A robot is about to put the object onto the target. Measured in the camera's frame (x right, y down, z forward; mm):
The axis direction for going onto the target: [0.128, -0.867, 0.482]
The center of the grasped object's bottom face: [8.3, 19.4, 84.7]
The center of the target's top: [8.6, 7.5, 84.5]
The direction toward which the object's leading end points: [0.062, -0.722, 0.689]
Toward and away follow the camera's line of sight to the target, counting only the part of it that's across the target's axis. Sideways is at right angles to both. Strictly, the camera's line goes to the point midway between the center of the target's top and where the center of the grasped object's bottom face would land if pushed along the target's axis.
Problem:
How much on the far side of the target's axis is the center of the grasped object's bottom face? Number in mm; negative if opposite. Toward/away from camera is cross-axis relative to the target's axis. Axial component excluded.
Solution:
+6
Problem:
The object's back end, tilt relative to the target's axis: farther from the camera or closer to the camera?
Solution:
closer
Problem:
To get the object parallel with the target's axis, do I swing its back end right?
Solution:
no
